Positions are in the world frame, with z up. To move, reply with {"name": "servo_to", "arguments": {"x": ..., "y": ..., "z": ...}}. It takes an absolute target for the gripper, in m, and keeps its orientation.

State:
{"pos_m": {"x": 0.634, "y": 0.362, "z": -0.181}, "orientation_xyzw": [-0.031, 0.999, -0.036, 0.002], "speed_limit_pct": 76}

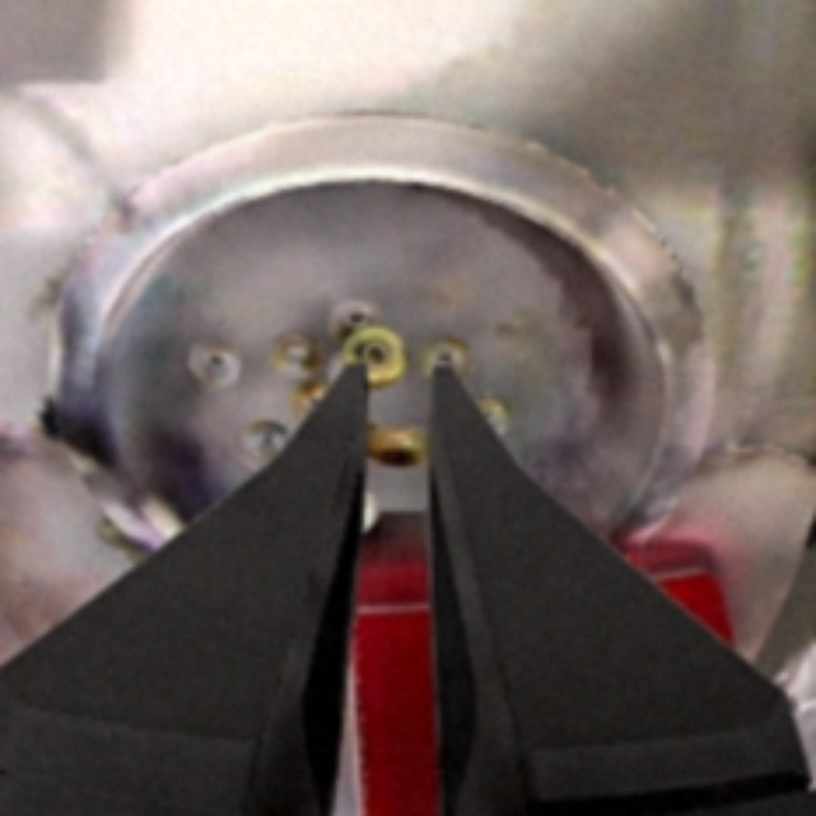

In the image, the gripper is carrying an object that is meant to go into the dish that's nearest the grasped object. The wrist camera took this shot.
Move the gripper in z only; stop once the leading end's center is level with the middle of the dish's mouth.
{"name": "servo_to", "arguments": {"x": 0.634, "y": 0.362, "z": -0.184}}
